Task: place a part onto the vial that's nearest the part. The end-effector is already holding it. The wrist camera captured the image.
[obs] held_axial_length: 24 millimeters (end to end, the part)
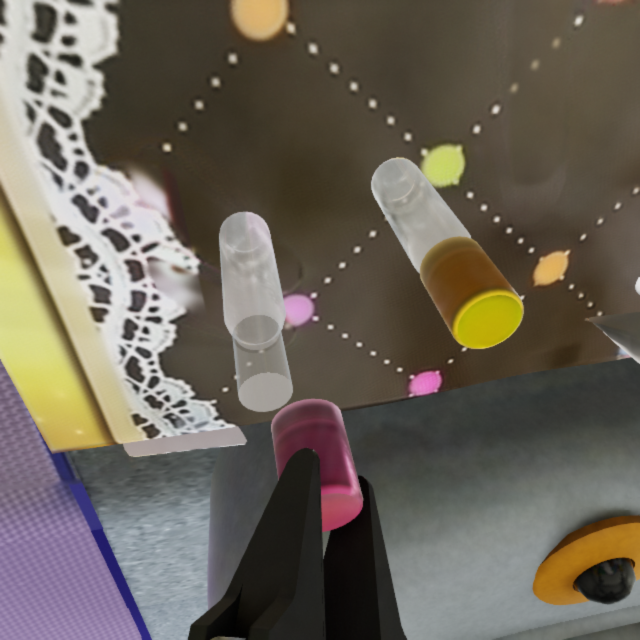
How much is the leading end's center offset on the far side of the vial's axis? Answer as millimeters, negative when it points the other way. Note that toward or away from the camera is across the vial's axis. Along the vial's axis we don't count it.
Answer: 9.1

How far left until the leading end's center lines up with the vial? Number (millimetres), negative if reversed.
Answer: 8.0

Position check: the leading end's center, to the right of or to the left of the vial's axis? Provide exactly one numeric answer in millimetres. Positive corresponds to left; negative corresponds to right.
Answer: -8.0

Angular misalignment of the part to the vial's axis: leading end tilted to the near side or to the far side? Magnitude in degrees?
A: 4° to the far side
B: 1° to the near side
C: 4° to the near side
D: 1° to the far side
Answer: C

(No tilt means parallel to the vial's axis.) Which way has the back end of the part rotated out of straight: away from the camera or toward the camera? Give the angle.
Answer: Away from the camera, 4°
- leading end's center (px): [306, 422]
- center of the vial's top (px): [265, 392]
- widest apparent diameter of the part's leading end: 72 px
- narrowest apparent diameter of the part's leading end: 44 px
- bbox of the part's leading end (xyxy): [271, 398, 341, 444]
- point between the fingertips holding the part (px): [332, 460]
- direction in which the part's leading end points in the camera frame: [-0.18, -0.66, 0.73]
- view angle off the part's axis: 53°
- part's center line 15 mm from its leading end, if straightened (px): [318, 474]
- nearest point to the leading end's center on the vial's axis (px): [267, 402]
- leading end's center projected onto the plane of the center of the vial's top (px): [304, 412]
